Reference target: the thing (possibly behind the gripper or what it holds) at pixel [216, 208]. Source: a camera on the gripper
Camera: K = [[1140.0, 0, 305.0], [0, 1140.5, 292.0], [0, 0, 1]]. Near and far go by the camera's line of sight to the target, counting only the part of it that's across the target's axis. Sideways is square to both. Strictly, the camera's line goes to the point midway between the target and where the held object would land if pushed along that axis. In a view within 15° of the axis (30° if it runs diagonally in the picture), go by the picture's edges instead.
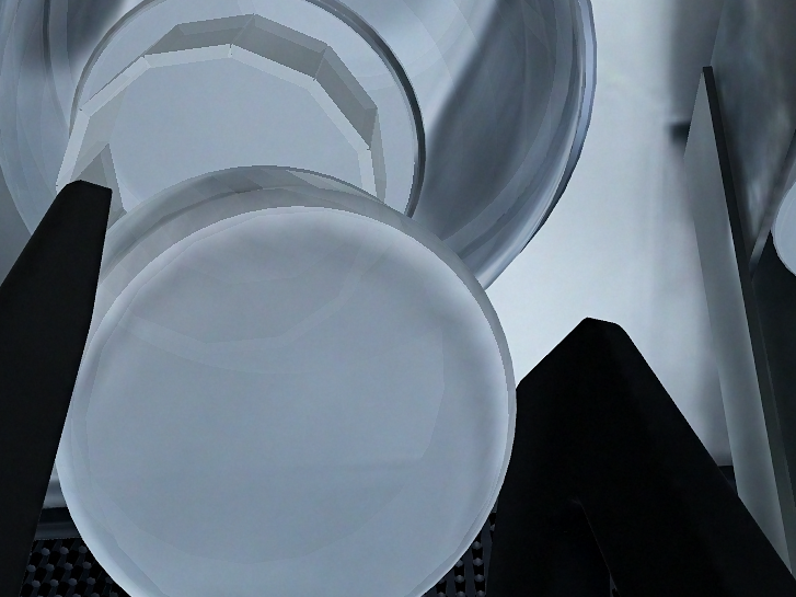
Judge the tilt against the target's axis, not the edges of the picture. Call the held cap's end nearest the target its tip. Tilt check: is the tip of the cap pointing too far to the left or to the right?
left

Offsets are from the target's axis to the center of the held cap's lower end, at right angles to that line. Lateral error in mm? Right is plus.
11 mm

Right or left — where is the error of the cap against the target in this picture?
Right

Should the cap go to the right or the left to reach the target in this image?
The left

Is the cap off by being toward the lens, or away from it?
Away from the lens, 8 mm.

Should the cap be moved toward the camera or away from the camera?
toward the camera

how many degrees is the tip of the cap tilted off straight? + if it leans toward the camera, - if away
-21.5°

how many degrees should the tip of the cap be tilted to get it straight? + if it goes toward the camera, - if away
+21.5°

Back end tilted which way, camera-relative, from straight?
Toward the camera.
